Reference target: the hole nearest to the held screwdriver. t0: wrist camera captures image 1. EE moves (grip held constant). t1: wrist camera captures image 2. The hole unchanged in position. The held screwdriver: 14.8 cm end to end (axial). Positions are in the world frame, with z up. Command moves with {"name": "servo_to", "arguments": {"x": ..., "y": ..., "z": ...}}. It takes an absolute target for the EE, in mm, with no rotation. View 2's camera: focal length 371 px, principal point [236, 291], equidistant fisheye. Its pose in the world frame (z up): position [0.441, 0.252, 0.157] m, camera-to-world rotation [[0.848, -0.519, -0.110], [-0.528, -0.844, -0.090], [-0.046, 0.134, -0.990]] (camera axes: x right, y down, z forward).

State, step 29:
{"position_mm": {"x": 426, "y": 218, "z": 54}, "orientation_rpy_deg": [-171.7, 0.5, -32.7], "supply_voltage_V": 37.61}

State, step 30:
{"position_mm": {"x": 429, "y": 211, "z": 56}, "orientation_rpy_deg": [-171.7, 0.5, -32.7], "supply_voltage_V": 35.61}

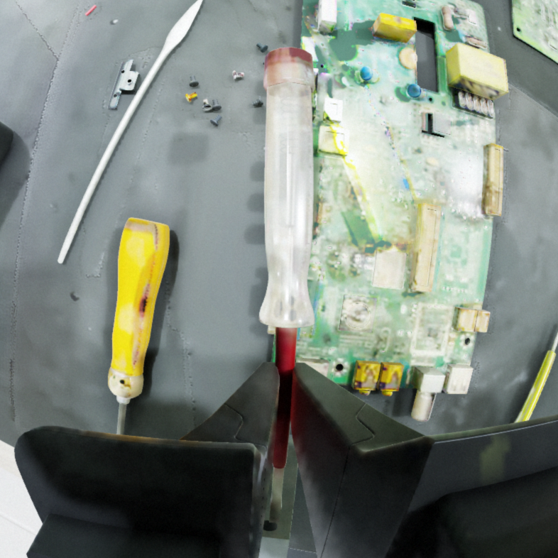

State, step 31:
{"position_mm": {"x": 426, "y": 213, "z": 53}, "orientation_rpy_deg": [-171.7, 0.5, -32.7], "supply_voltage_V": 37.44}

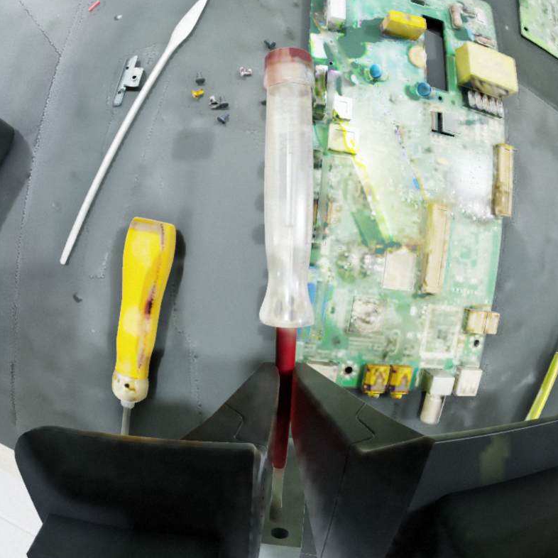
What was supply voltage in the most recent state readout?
37.44 V
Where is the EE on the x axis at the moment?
426 mm
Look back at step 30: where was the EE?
{"x": 429, "y": 211, "z": 56}
